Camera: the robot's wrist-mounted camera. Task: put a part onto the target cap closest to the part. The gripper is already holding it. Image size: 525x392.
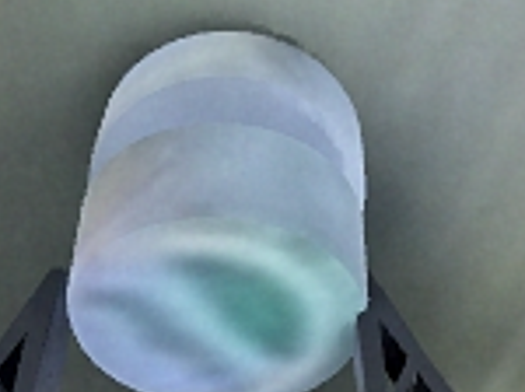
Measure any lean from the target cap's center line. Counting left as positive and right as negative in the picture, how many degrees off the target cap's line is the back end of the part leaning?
-2°

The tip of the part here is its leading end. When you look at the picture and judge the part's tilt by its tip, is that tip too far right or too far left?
The tip is too far left.

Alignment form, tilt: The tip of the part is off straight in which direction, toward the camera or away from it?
The tip is off straight by 10° toward the camera.

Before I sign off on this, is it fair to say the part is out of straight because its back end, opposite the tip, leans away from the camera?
Yes

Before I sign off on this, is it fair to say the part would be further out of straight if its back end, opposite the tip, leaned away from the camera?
Yes
